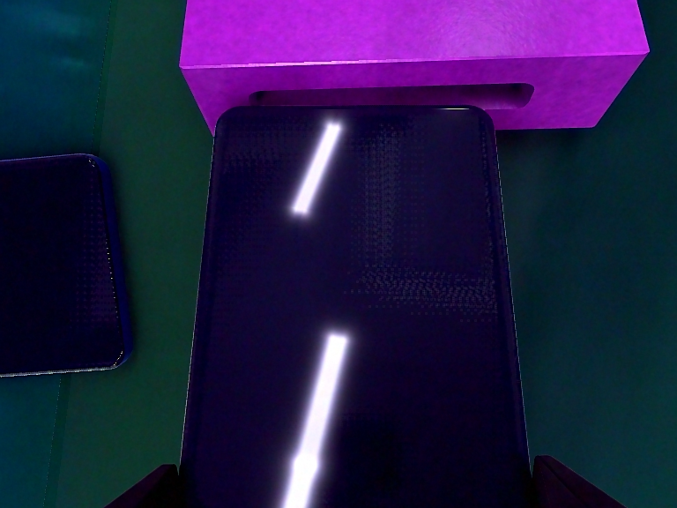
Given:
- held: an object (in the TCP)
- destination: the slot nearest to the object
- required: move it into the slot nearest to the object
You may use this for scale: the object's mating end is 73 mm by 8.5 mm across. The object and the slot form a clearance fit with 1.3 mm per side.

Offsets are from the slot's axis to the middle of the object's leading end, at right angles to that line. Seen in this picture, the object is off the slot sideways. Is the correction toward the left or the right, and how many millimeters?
Toward the right, 9.6 mm
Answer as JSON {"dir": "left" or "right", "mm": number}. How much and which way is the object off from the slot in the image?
{"dir": "left", "mm": 9.6}
